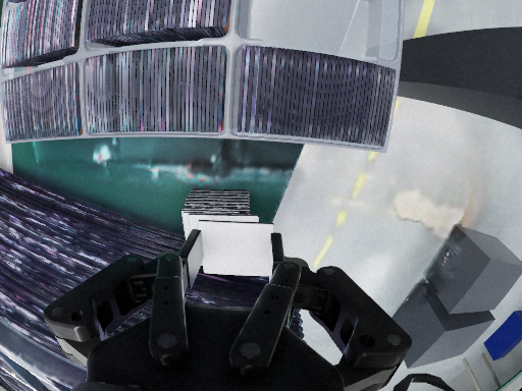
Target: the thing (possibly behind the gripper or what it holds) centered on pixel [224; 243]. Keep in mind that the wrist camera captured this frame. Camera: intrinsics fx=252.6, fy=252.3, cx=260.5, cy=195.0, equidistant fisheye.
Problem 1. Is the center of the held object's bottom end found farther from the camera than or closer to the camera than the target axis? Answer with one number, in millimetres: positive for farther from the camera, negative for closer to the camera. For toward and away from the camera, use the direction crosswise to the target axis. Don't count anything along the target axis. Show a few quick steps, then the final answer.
Leading end at [236, 249], target at [224, 243]
Gap along the axis ≈ 8.9 mm
Pushed straight on, it lands at [237, 241]
Its miss has a component of 3.4 px closer to the camera
Scale that way ≈ 1.14 px/mm
Offset = 3.4 / 1.14 = 3.0 mm
Answer: -3.0
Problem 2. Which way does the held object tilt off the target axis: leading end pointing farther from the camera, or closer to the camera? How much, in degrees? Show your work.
If it were straight, the held object would be seen about 38° from end-on
It's seen about 40° from end-on
Its tail end leans 40 - 38 = 2° farther from the camera, so its leading end points closer to the camera
Answer: 2 degrees closer
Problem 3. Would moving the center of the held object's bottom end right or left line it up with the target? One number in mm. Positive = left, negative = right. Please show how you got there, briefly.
Leading end at [236, 249], target at [224, 243]
Gap along the axis ≈ 8.9 mm
Pushed straight on, it lands at [237, 241]
Its miss has a component of 12.2 px right
Scale that way ≈ 1.43 px/mm
Offset = 12.2 / 1.43 = 8.5 mm
Answer: 8.5
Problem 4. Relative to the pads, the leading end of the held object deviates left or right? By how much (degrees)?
Unclear from this view: probably between 34 degrees left and 35 degrees right. I'd look again from closer, or from another side.
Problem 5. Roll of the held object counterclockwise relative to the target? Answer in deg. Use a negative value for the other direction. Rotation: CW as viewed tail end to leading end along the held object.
-1
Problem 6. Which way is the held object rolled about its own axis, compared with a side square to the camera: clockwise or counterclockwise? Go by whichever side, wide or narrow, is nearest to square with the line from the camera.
counterclockwise
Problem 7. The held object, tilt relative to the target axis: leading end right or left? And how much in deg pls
1 degree right
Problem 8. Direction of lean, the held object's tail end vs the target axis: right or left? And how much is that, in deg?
1 degree left
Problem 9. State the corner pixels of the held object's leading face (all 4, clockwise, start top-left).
[198, 219], [274, 222], [269, 274], [204, 271]
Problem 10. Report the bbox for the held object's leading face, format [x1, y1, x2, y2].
[198, 219, 274, 274]
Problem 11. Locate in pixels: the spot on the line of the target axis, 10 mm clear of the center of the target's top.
[222, 251]
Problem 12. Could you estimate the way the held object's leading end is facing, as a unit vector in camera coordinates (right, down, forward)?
[0.00, -0.45, 0.89]
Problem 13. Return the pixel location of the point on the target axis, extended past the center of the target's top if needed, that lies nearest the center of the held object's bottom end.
[223, 250]
